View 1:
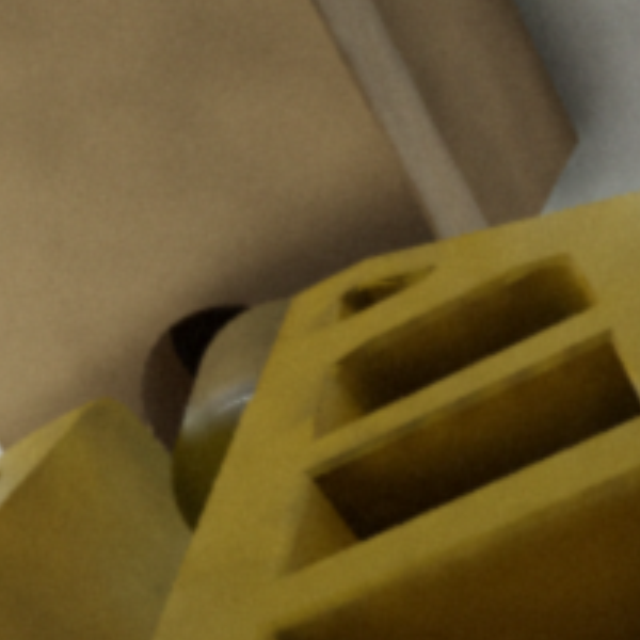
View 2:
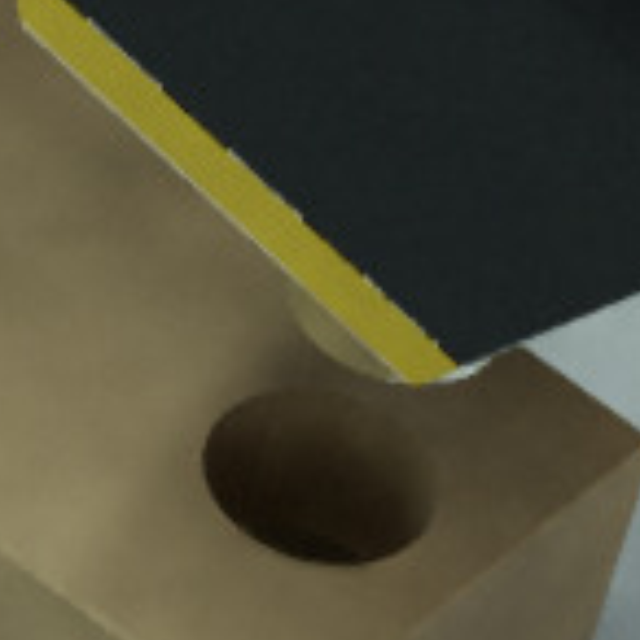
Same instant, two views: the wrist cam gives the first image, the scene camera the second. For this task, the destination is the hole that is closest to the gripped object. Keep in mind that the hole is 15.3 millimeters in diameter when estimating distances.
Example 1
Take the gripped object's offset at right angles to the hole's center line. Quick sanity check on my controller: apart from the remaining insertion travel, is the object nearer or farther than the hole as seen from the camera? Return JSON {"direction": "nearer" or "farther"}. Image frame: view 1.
{"direction": "nearer"}
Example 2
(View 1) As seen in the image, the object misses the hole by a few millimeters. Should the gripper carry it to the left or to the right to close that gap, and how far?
To the left, 4.5 mm
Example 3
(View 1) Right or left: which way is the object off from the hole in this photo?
It's off to the right.
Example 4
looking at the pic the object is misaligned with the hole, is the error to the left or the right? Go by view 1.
to the right
